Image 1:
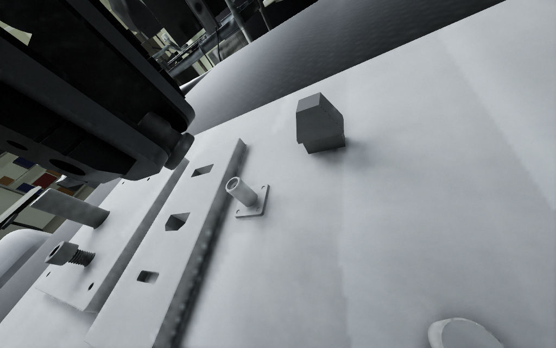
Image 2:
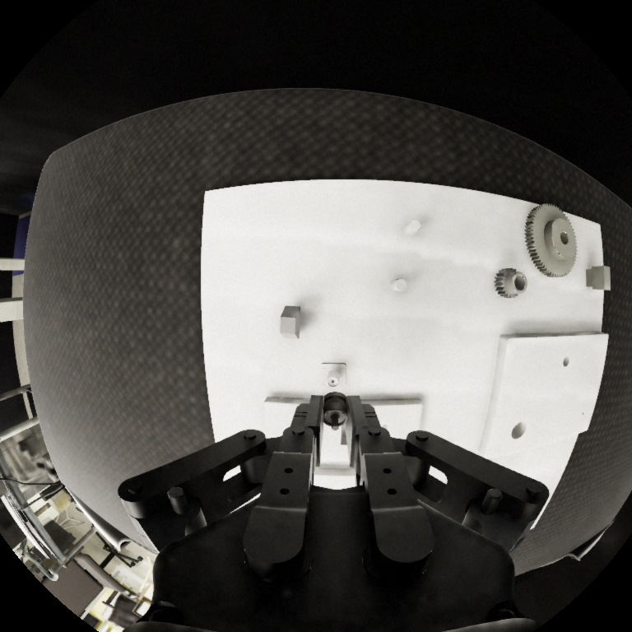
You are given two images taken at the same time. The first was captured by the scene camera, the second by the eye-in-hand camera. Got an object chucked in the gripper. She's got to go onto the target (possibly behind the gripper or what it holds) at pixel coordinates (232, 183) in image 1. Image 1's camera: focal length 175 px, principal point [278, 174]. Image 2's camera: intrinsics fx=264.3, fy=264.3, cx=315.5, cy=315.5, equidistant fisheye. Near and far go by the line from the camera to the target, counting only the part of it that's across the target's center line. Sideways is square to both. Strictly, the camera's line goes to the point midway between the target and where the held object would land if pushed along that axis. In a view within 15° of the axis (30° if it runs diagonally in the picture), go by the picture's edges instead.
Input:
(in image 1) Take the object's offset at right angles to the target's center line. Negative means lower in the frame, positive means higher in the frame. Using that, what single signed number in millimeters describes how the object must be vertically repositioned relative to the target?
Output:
+3.1 mm

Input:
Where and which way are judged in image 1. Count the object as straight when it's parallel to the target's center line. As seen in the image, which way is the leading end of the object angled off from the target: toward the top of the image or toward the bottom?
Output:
top

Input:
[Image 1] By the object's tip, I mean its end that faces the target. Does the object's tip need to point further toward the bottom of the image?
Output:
Yes

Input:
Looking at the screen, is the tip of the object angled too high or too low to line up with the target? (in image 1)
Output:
Too high

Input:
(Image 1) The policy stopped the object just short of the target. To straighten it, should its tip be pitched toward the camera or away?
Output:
Its tip should be pitched away from the camera.

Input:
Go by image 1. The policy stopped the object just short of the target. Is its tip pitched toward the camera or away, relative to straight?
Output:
Its tip is pitched toward the camera.

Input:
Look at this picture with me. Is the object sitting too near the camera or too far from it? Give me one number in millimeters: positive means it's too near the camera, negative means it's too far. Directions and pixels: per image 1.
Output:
-1.0 mm
